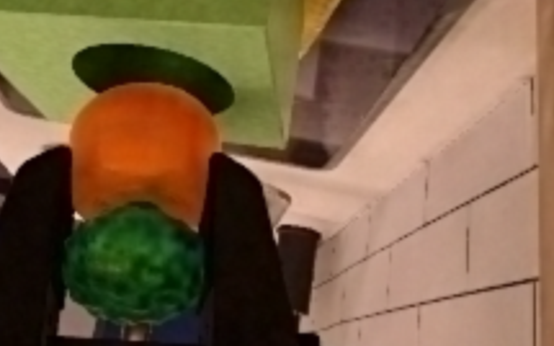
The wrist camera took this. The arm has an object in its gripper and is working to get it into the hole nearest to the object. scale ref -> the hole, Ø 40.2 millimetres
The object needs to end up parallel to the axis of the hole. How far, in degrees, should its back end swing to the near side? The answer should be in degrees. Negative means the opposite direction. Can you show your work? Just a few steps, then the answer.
If it were straight, the object would be seen about 71° from end-on
It's seen about 50° from end-on
Its back end leans 71 - 50 = 21° to the near side, so its leading end points to the far side
Answer: -21
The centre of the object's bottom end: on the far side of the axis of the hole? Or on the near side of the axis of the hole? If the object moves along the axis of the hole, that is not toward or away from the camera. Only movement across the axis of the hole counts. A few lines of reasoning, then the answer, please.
Leading end at x=146, y=125, hole at x=152, y=84
Gap along the axis ≈ 8.2 mm
Pushed straight in, it lands at x=153, y=96
Its miss has a component of 11.1 px to the far side
Scale that way ≈ 1.56 px/mm
Offset = 11.1 / 1.56 = 7.1 mm
Answer: far side
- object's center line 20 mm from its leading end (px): x=142, y=193
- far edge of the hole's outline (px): x=146, y=112
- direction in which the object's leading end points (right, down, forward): [0.03, -0.76, 0.65]
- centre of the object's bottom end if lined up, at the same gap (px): x=145, y=115
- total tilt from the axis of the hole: 22°
